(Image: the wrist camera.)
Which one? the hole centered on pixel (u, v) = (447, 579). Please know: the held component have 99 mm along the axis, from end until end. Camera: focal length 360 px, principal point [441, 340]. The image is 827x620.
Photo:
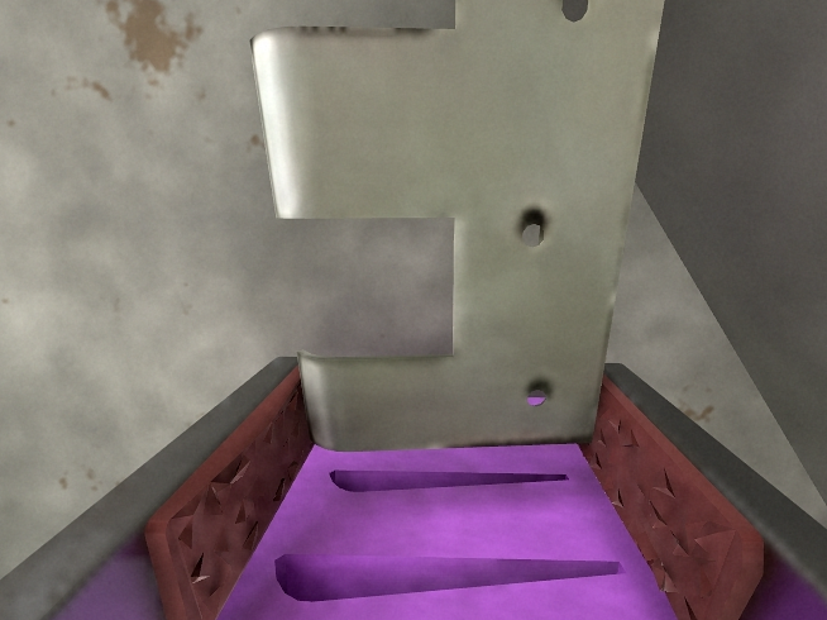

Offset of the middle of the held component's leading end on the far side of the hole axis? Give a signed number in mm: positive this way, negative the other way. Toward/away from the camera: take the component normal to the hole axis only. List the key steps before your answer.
Leading end at [449, 445], hole at [447, 579]
Gap along the axis ≈ 15.8 mm
Pushed straight in, it lands at [448, 524]
Its miss has a component of 54.3 px further from the camera
Scale that way ≈ 4.33 px/mm
Offset = 54.3 / 4.33 = 12.5 mm
Answer: 12.5
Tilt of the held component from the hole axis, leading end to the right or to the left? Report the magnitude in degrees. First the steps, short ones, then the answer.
Leading end at [449, 445]
50 mm back along its center line: [450, 127]
If it were straight, that would be at [453, 146]
The difference has a component of 3.0 px to the left
At about 6.9 px/mm, that's 3.0 / 6.9 = 0.4 mm
Its tail end leans asin(0.4 / 50) = 0° that way
Answer: 0°
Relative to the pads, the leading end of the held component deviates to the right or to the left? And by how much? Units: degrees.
Right, 1°
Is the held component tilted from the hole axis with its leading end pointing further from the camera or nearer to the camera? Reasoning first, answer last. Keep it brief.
If it were straight, the held component would be seen about 64° from end-on
It's seen about 54° from end-on
Its tail end leans 64 - 54 = 10° nearer to the camera, so its leading end points further from the camera
Answer: Further
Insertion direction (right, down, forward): [-0.01, 0.99, 0.16]
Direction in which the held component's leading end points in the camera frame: [0.00, 0.94, 0.34]
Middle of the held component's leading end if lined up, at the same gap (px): [449, 484]
